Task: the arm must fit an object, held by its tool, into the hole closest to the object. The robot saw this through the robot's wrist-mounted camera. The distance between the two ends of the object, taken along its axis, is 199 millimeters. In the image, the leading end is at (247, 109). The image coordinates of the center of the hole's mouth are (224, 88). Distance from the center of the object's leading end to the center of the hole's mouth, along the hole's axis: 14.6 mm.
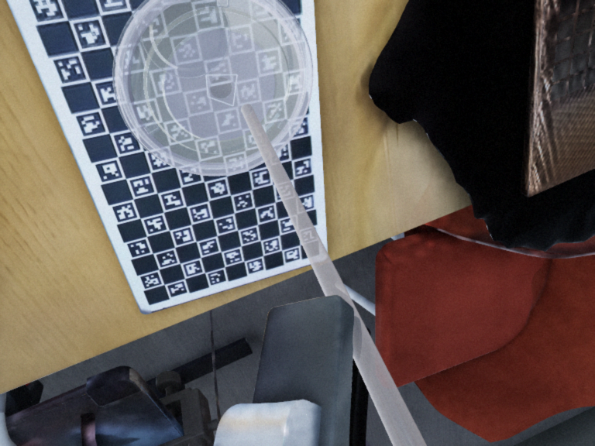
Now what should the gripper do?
Swing the object's back end 3 deg right, pivoting on its leading end. Shift the object 8 mm left and 6 mm up in the image. Then slide it straight in.
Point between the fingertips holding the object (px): (319, 317)
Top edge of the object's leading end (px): (246, 103)
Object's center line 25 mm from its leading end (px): (256, 129)
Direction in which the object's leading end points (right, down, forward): [-0.26, -0.56, 0.78]
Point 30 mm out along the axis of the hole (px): (236, 109)
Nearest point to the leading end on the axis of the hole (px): (230, 98)
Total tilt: 3 deg
